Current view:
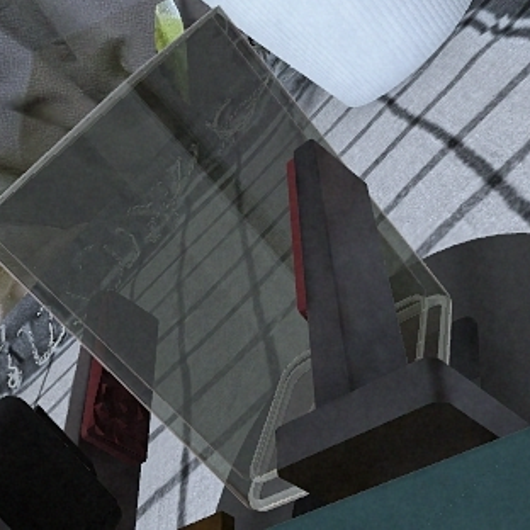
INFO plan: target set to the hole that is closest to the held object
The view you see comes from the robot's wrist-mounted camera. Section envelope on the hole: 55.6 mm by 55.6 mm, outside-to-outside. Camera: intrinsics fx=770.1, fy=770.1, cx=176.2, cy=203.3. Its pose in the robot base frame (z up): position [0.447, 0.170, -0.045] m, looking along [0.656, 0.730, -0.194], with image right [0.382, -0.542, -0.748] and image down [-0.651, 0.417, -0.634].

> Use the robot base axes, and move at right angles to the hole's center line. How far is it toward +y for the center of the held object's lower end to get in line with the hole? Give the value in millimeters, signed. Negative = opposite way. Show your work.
Move toward the bottom of the picture ≈ 3.4 mm, along [-0.78, 0.62, 0.00]
Move away from the viewer ≈ -6.6 mm, along [0.62, 0.78, 0.00]
y: 3.4 × 0.62 + -6.6 × 0.78 = -3.0 mm
Answer: -3.0

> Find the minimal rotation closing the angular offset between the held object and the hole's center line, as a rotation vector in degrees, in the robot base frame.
[-3, -8, 0]

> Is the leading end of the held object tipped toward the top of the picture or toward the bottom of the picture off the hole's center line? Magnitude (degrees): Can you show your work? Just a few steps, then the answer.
Leading end at (356, 402)
50 mm back along its center line: (220, 250)
If it were straight, that would be at (202, 274)
The difference has a component of 30.0 px toward the top of the picture
At about 4.35 px/mm, that's 30.0 / 4.35 = 6.9 mm
Its tail end leans asin(6.9 / 50) = 8° that way, so its leading end points toward the bottom of the picture
Answer: Down, 8 degrees

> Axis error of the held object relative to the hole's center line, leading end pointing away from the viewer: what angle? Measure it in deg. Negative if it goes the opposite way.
-3

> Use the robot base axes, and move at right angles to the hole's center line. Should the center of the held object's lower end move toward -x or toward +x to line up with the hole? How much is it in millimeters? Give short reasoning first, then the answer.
Move toward the bottom of the picture ≈ 3.4 mm, along [-0.78, 0.62, 0.00]
Move away from the viewer ≈ -6.6 mm, along [0.62, 0.78, 0.00]
x: 3.4 × -0.78 + -6.6 × 0.62 = -6.7 mm
Answer: -x, 6.7 mm

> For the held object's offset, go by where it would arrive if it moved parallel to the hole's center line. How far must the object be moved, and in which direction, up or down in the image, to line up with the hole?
3.4 mm down

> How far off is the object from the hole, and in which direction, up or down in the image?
3.4 mm up

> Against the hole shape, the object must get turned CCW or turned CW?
CW

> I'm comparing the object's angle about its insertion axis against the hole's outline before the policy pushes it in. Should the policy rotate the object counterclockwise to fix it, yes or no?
No.

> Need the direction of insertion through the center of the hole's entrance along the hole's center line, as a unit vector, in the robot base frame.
[0.00, 0.00, -1.00]

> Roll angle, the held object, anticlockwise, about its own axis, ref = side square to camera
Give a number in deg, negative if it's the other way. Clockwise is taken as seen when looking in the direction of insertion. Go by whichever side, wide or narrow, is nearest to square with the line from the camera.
-33

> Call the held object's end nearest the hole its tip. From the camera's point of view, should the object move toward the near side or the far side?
Toward the near side.

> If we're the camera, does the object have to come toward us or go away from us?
toward us

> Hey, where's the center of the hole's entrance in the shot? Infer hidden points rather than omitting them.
(381, 441)

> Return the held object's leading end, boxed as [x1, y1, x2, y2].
[247, 292, 455, 522]

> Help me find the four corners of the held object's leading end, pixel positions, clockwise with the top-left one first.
(294, 375), (455, 292), (449, 442), (247, 522)

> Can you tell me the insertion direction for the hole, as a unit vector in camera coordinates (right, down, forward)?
[0.75, 0.63, 0.19]

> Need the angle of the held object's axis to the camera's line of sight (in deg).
63 degrees

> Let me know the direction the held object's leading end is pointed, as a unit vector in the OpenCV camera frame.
[0.66, 0.74, 0.13]

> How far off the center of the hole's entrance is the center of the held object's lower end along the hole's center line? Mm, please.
7.5 mm

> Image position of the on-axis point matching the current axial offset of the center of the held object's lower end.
(358, 423)

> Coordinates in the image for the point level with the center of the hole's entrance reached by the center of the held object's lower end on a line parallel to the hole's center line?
(377, 420)
